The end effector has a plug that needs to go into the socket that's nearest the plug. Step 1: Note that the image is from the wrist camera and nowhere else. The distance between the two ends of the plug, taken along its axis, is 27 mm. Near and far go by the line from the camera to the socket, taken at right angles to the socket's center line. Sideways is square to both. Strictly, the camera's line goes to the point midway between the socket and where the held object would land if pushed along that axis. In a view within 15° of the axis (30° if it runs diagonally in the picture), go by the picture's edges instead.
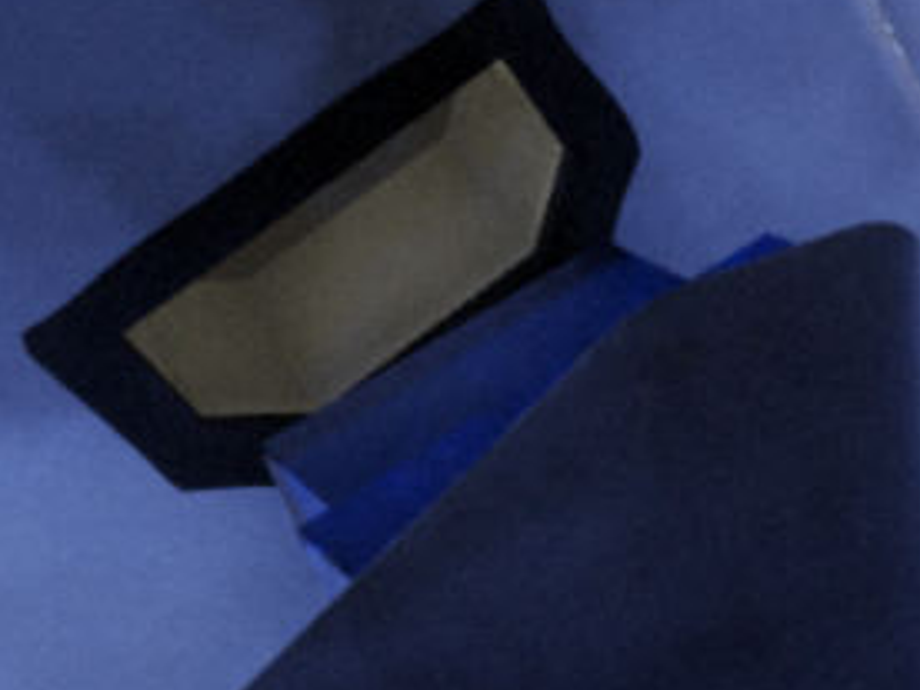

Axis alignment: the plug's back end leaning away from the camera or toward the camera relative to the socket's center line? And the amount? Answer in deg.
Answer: Toward, 10.9°

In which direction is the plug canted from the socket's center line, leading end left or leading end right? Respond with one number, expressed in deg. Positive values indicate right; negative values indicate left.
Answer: -12.2

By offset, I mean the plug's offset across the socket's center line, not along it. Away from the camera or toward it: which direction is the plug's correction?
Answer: Toward the camera.

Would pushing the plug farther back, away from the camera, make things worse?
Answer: Yes
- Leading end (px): (472, 416)
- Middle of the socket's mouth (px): (368, 269)
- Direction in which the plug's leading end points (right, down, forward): [-0.58, -0.18, 0.79]
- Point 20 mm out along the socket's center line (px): (563, 569)
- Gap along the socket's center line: 4.0 mm
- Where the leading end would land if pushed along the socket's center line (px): (437, 363)
